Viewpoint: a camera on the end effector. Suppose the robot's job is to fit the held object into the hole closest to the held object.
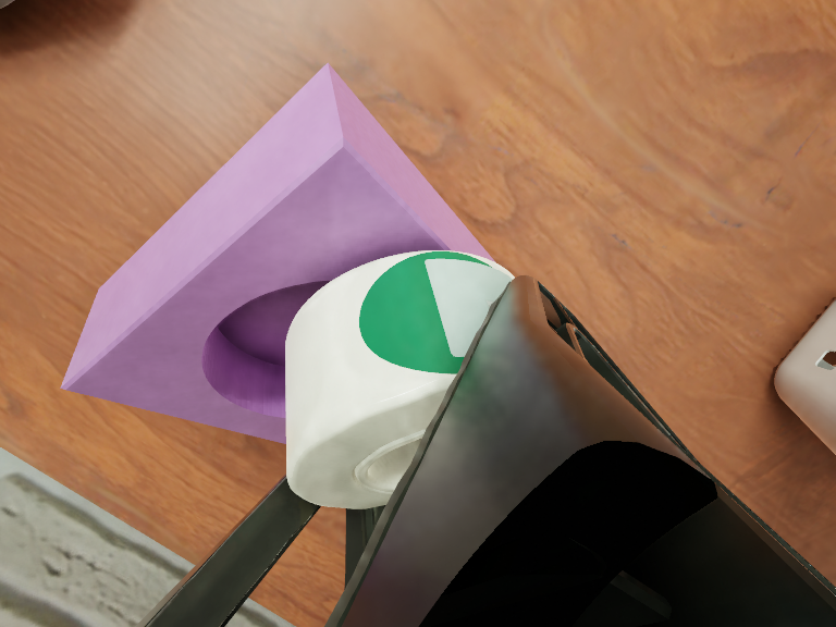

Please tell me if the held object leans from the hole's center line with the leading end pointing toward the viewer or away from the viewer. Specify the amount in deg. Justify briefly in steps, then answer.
If it were straight, the held object would be seen about 55° from end-on
It's seen about 55° from end-on
Its rear end leans 55 - 55 = 0°
Answer: 0°
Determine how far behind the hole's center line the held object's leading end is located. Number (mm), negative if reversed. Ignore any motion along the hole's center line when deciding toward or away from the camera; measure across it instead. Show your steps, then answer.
Leading end at [410, 338], hole at [330, 363]
Gap along the axis ≈ 3.1 mm
Pushed straight in, it lands at [407, 328]
Its miss has a component of 20.9 px toward the viewer
Scale that way ≈ 2.49 px/mm
Offset = 20.9 / 2.49 = 8.4 mm
Answer: -8.4
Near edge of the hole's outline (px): [305, 282]
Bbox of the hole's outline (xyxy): [202, 280, 441, 418]
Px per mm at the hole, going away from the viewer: 2.4
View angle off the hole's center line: 56°
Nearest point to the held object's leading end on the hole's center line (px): [331, 374]
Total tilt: 0°
